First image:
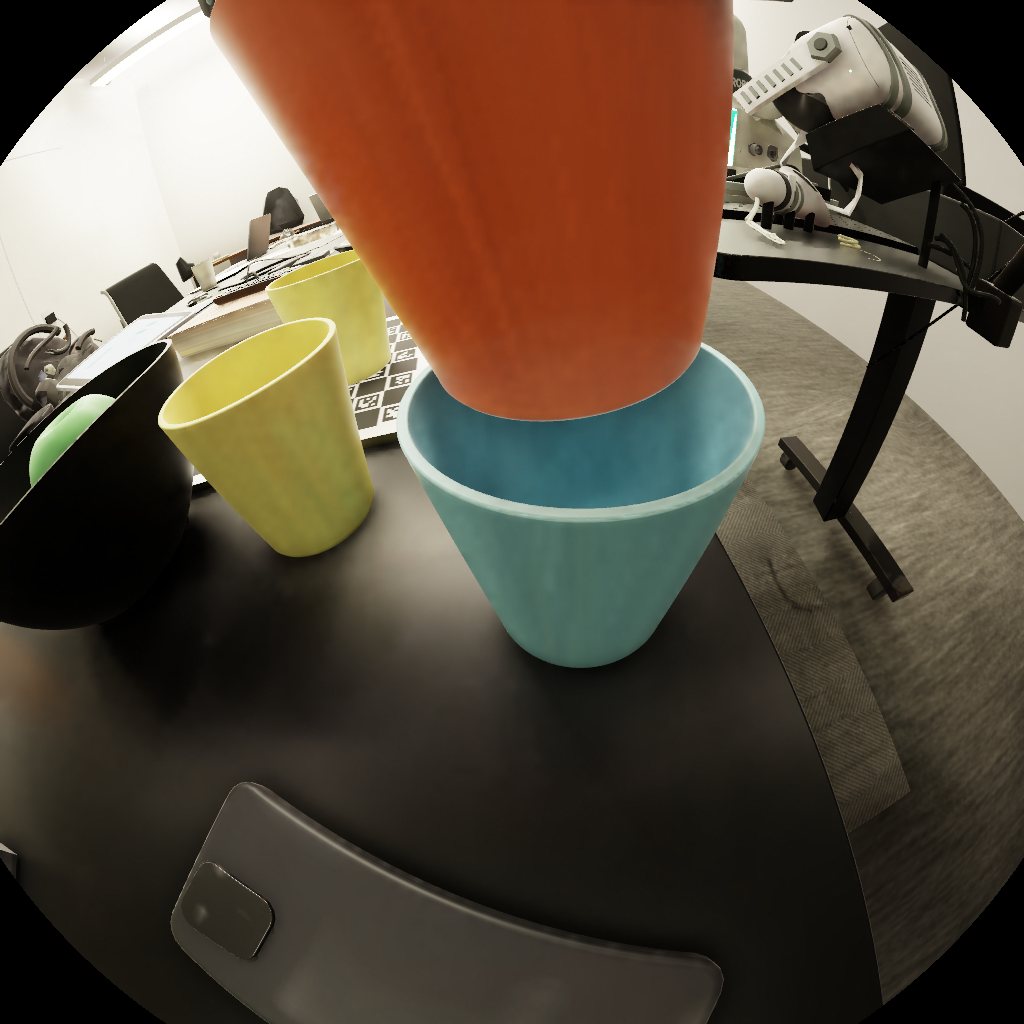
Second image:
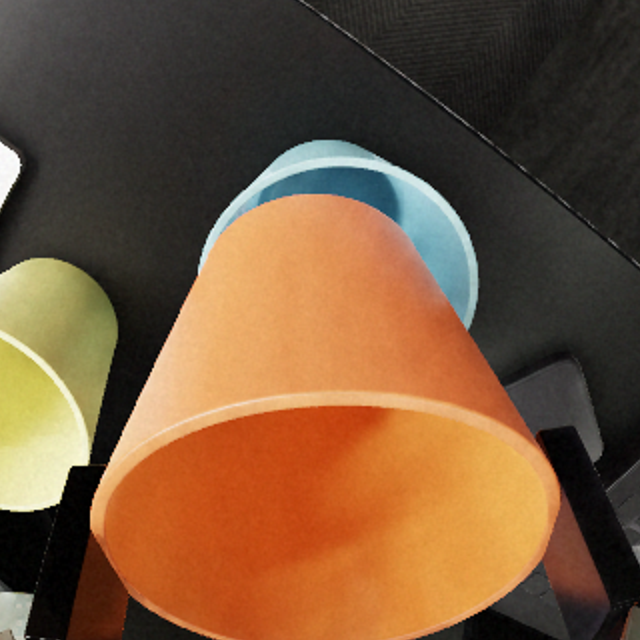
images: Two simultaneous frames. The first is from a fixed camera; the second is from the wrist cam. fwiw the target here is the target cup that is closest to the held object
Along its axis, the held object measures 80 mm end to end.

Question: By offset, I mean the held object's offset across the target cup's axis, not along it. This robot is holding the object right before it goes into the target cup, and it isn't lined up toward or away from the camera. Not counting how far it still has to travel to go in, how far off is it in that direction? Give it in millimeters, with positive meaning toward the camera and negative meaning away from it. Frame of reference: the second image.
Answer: +5.4 mm
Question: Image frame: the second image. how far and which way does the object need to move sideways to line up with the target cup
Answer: 6.9 mm right
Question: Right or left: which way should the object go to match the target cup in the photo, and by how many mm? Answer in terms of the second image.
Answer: Right, 6.9 mm
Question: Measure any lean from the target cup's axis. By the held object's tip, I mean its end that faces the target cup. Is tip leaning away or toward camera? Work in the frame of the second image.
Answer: toward
